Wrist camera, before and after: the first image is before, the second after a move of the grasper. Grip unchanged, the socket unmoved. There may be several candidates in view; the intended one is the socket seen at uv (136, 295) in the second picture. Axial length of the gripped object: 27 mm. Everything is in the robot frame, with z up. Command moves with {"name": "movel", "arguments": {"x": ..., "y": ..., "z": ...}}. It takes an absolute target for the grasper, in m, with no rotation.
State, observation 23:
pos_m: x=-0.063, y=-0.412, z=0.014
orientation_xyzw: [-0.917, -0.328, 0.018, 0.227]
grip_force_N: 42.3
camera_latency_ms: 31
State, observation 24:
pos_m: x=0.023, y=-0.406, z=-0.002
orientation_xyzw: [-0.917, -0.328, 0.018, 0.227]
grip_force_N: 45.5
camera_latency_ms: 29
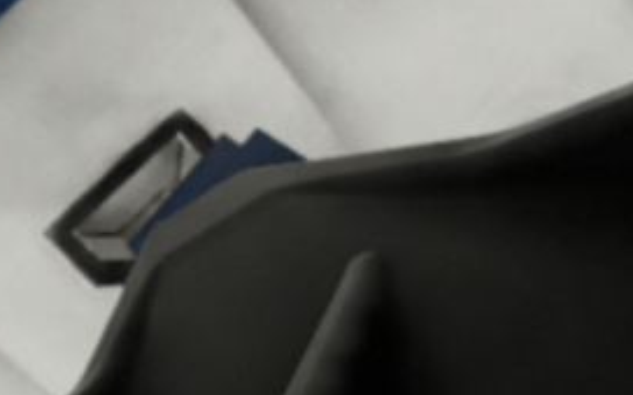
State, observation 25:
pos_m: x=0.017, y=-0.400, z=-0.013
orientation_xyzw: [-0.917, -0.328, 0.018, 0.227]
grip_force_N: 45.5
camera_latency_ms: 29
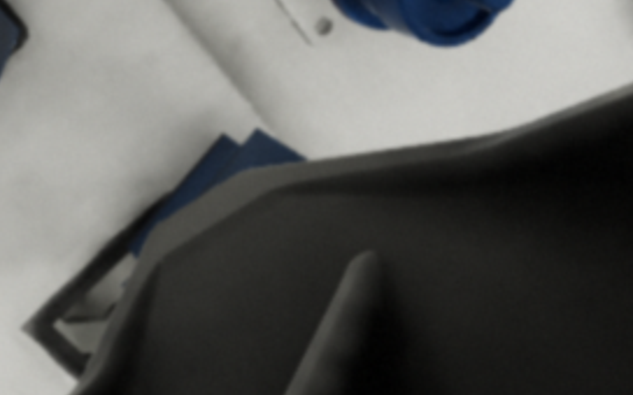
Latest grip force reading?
45.5 N
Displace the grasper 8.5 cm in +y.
{"name": "movel", "arguments": {"x": 0.017, "y": -0.315, "z": -0.013}}
